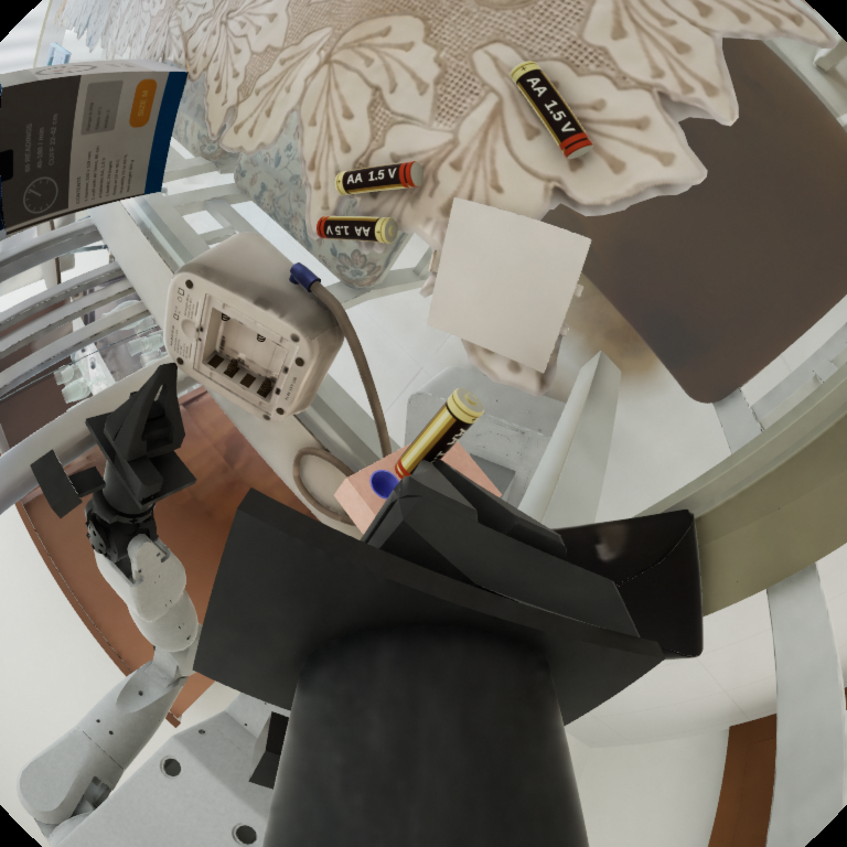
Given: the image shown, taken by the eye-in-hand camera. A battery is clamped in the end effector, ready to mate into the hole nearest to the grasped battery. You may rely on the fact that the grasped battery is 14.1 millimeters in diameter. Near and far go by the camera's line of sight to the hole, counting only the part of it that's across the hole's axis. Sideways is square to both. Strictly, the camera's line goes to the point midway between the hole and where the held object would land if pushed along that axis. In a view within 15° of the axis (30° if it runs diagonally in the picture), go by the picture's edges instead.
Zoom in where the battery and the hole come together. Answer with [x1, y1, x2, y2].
[340, 350, 530, 540]
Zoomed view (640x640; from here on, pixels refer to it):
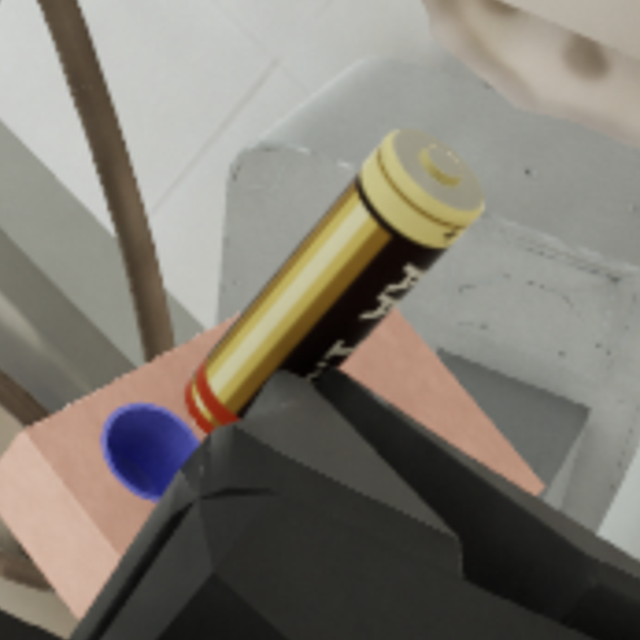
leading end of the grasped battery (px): [226, 412]
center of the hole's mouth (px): [153, 452]
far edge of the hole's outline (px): [179, 424]
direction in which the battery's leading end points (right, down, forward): [-0.53, 0.65, 0.55]
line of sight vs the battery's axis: 50 degrees
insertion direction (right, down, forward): [-0.49, 0.58, 0.65]
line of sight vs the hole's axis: 39 degrees
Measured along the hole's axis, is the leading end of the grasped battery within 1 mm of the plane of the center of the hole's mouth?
no
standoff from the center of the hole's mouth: 22.0 mm
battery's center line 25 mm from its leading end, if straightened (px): [319, 312]
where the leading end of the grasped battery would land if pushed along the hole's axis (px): [158, 485]
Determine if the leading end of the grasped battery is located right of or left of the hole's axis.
right
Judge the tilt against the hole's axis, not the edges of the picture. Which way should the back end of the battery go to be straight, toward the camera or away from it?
Toward the camera, by 7°.
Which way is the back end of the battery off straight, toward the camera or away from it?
Away from the camera, by 7°.
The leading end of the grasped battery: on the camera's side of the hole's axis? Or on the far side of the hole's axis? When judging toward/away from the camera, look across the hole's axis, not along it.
camera's side
